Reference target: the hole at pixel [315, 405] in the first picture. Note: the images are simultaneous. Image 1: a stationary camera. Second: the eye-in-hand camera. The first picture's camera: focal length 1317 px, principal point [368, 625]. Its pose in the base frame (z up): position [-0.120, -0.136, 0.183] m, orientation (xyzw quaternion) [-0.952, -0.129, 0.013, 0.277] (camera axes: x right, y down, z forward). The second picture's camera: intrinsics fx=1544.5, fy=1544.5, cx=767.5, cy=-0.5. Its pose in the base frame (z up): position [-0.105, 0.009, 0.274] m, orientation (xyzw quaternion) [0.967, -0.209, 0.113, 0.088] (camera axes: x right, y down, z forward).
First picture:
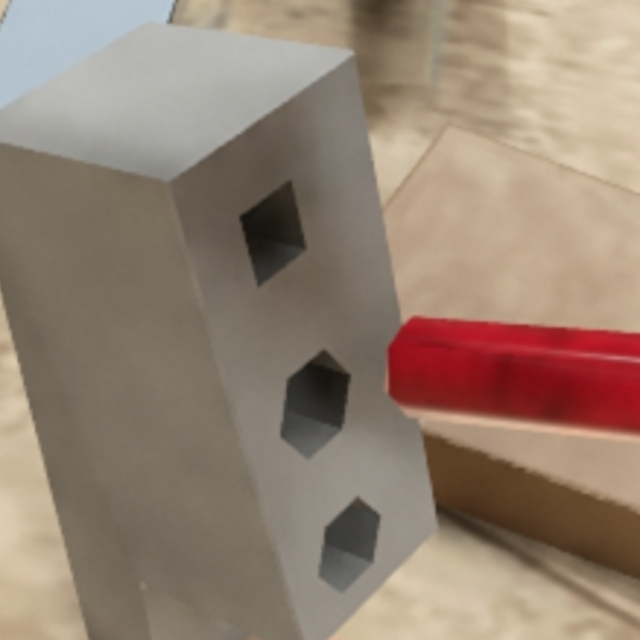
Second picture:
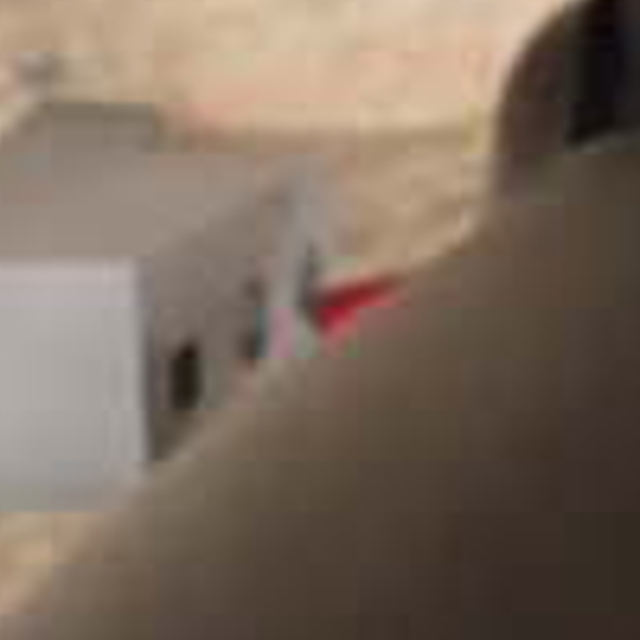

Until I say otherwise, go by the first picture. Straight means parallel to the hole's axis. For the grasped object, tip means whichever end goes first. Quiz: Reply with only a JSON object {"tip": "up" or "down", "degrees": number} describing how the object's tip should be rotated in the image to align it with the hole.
{"tip": "up", "degrees": 10.3}
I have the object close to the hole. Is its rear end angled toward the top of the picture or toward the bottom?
Top
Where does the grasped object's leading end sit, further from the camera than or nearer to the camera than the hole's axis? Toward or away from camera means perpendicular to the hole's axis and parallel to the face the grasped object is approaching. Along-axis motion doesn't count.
nearer
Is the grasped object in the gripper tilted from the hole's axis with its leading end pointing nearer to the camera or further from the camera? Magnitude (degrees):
9.1 degrees nearer
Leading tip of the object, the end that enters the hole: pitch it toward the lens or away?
Away
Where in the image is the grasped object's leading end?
[400, 366]
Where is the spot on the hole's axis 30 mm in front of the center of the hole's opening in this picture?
[555, 485]
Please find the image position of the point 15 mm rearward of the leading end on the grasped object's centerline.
[545, 380]
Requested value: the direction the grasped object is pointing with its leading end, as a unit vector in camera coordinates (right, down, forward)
[-0.89, -0.17, 0.42]
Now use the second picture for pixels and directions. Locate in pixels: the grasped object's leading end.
[327, 332]
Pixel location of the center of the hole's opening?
[254, 323]
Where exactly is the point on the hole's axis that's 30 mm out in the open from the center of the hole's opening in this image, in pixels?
[490, 322]
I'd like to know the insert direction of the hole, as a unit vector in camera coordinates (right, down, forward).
[-1.00, 0.02, 0.05]
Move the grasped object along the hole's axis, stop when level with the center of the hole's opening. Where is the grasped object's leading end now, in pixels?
[229, 332]
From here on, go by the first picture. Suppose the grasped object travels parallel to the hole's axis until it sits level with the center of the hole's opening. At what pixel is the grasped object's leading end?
[308, 339]
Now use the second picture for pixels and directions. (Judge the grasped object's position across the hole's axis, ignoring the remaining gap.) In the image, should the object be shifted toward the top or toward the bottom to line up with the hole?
Toward the top
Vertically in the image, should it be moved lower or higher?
Higher
